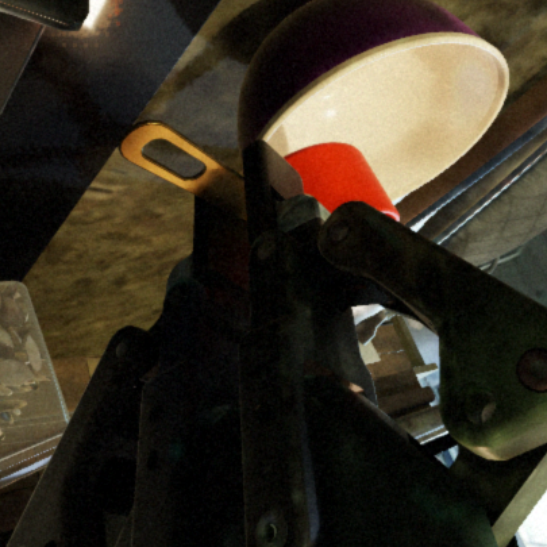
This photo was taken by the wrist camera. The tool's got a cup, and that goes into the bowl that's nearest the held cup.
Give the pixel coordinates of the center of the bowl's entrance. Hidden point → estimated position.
[378, 149]
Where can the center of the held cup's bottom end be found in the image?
[299, 180]
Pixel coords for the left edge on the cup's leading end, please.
[244, 211]
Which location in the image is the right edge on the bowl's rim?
[504, 86]
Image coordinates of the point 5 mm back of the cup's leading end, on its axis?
[305, 191]
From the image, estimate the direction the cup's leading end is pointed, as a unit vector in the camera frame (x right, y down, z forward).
[-0.40, -0.82, 0.41]
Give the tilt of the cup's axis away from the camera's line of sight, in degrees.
64 degrees
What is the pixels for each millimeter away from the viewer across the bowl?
1.2
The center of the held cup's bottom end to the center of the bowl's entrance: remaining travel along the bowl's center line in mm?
3.7 mm
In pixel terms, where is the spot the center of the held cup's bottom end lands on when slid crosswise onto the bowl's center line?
[382, 156]
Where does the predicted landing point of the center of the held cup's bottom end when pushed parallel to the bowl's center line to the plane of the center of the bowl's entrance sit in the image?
[296, 173]
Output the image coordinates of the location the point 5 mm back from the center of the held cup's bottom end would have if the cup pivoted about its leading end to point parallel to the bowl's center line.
[304, 191]
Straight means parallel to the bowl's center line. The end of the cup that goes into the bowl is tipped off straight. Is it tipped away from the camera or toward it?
toward
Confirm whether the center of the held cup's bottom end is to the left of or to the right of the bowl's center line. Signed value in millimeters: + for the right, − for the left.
-33.4
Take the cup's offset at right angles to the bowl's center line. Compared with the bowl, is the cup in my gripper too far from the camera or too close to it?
It's too close to the camera.
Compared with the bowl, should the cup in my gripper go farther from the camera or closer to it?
It should go farther from the camera.
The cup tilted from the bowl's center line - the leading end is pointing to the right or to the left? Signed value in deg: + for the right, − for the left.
-2
